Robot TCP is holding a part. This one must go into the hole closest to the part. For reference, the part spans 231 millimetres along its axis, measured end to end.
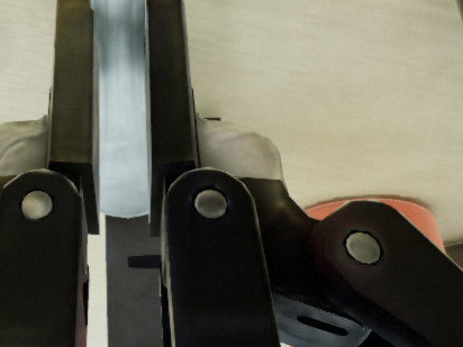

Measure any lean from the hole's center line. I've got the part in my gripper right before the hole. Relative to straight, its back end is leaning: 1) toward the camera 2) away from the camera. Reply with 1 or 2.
2
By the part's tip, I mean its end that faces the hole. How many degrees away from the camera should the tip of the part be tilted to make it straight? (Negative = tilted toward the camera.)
4°
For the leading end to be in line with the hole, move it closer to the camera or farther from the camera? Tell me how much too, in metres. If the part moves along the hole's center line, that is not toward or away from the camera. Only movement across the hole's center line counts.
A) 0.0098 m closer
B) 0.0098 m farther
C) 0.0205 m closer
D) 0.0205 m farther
A
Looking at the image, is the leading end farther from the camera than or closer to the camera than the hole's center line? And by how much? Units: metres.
farther, 0.0098 m
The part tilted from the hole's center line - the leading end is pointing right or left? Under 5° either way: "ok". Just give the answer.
ok
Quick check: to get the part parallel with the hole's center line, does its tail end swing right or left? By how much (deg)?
0°
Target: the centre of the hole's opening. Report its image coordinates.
(164, 261)
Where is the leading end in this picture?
(127, 213)
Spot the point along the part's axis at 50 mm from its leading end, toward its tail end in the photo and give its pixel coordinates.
(124, 122)
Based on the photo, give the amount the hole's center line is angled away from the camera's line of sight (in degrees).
16°
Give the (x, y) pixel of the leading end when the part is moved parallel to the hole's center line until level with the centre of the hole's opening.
(128, 226)
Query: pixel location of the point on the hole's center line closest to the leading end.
(165, 250)
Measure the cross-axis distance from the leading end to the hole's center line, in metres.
0.0143 m
